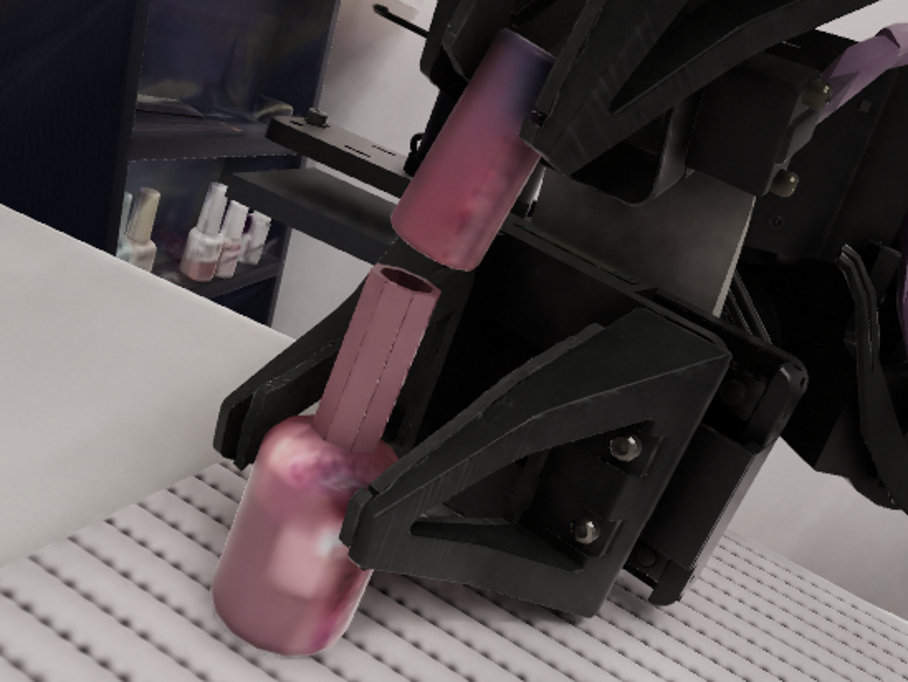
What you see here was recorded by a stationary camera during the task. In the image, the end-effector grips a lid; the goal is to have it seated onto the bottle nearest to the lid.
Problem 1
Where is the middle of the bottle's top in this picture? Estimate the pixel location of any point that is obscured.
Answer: [406, 279]
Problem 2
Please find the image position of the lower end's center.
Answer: [432, 245]
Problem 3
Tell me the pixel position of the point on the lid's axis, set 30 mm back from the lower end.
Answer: [531, 74]
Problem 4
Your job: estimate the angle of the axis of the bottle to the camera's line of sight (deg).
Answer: 75°
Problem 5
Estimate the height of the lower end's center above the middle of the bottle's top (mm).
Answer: 6.3 mm
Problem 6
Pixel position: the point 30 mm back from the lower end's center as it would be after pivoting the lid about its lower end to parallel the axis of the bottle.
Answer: [504, 60]
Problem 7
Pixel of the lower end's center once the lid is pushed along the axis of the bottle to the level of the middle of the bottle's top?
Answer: [418, 281]
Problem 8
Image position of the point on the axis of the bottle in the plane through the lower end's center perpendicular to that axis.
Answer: [420, 243]
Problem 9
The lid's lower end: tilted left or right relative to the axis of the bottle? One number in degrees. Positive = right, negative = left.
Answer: -8
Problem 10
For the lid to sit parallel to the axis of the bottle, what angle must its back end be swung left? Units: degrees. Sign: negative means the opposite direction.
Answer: 8
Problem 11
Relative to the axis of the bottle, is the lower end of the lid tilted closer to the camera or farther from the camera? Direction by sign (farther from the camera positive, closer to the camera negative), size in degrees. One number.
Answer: 3
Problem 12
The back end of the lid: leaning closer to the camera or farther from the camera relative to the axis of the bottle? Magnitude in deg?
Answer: Closer, 3°
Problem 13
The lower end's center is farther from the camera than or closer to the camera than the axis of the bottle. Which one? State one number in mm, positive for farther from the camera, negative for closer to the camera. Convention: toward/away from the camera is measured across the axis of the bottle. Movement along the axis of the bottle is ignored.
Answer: 1.9
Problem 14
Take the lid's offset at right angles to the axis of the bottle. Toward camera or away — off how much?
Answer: 1.9 mm away from the camera.
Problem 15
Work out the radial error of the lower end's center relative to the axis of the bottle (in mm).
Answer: 2.6 mm
